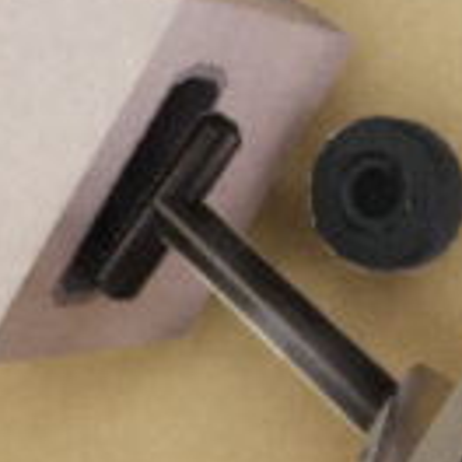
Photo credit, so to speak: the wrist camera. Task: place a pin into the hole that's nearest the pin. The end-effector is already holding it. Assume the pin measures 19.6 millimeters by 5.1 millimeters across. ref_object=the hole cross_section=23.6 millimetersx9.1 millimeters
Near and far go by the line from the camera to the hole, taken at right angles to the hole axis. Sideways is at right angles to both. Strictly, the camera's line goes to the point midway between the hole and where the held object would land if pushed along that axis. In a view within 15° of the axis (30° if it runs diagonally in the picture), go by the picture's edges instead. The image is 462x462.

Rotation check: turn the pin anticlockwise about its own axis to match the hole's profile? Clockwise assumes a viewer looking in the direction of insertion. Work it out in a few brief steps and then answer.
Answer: Across its leading end, its midline runs from (93, 278) to (212, 104)
Matched to the hole, that would run from (100, 279) to (206, 102)
So it's rolled about 6° clockwise
=> Yes
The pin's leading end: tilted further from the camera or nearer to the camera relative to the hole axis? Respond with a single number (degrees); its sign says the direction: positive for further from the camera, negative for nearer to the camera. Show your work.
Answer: Leading end at (153, 191)
20 mm back along its center line: (297, 329)
If it were straight, that would be at (313, 325)
The difference has a component of 8.4 px nearer to the camera
At about 3.95 px/mm, that's 8.4 / 3.95 = 2.1 mm
Its tail end leans asin(2.1 / 20) = 6° that way, so its leading end points further from the camera
=> 6
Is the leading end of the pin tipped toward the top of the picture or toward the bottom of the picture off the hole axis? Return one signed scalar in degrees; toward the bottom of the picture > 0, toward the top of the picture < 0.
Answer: -3
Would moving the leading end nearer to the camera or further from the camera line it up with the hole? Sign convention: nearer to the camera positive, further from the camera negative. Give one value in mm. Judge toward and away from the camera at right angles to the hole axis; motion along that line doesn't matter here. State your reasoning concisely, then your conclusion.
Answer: Leading end at (153, 191), hole at (141, 185)
Gap along the axis ≈ 1.1 mm
Pushed straight in, it lands at (144, 184)
Its miss has a component of 1.3 px further from the camera
Scale that way ≈ 4.94 px/mm
Offset = 1.3 / 4.94 = 0.3 mm
=> 0.3
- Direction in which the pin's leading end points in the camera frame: [-0.65, -0.44, 0.63]
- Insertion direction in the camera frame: [-0.72, -0.45, 0.53]
